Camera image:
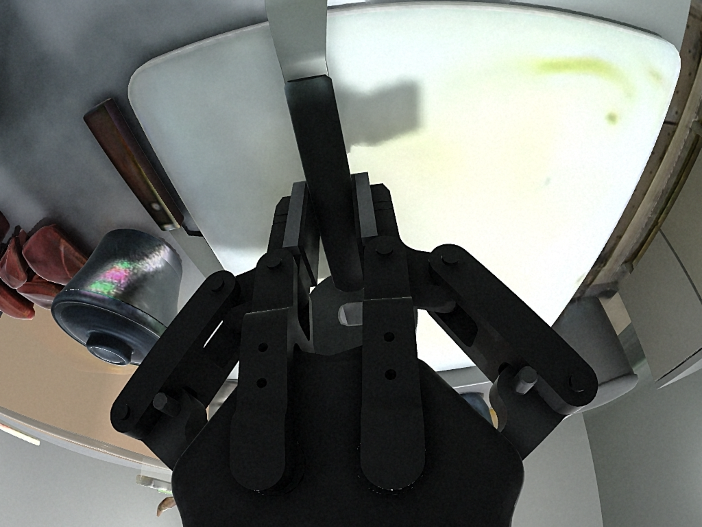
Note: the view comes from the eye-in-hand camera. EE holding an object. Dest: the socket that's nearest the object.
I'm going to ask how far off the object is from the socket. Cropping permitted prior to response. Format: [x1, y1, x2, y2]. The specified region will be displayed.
[270, 150, 470, 350]
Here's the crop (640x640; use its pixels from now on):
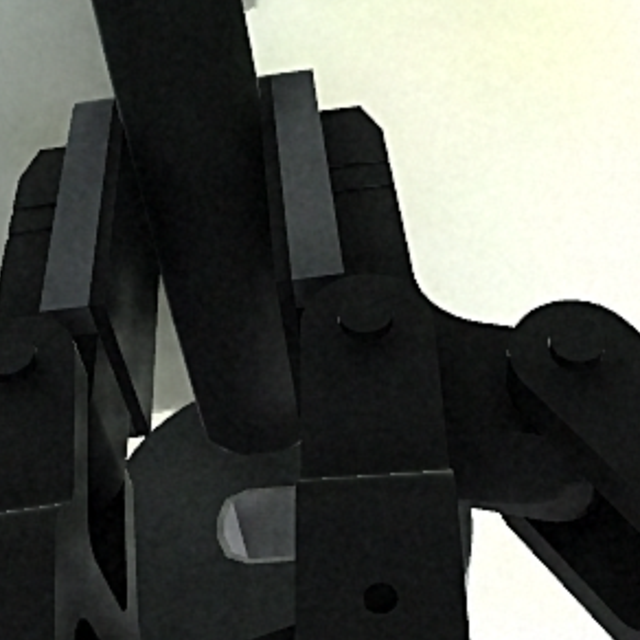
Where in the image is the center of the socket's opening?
(282, 523)
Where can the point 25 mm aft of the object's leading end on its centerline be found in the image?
(237, 323)
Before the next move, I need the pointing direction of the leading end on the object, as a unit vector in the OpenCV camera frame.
[0.14, 0.67, 0.73]
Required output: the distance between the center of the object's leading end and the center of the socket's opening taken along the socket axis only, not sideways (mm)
13.2
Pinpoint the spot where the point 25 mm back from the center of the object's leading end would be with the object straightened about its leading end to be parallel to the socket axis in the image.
(241, 332)
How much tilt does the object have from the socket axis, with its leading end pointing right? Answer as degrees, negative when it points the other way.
1
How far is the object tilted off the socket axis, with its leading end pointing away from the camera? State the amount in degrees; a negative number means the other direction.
-4
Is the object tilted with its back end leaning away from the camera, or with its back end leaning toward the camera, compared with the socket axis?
away
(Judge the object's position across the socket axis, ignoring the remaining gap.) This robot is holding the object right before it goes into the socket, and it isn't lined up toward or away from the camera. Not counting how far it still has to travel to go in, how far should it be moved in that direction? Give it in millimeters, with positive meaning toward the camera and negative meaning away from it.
+8.3 mm
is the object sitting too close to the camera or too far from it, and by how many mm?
too far from the camera, 8.3 mm
